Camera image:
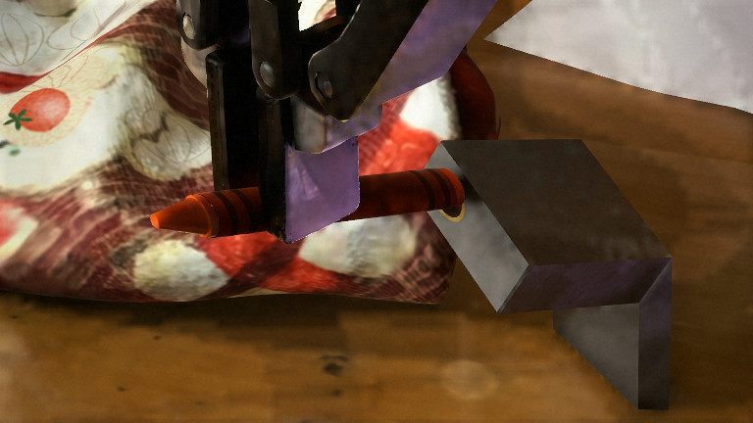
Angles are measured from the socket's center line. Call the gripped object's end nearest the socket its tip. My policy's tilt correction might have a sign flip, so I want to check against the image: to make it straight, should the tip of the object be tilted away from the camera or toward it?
The tip should be tilted toward the camera.
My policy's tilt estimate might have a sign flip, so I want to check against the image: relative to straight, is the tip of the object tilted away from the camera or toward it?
The tip is tilted away from the camera.
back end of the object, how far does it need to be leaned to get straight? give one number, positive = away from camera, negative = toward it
+4°
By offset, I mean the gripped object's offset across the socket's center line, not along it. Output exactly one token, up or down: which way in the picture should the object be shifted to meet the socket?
down
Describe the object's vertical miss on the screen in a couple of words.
Too far up
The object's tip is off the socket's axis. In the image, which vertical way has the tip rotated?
Up
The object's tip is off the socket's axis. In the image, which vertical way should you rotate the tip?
Down
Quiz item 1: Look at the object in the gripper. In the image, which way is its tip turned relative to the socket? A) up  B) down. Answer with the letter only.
A
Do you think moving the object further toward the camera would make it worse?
Yes
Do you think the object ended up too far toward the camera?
Yes
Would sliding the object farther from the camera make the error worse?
No
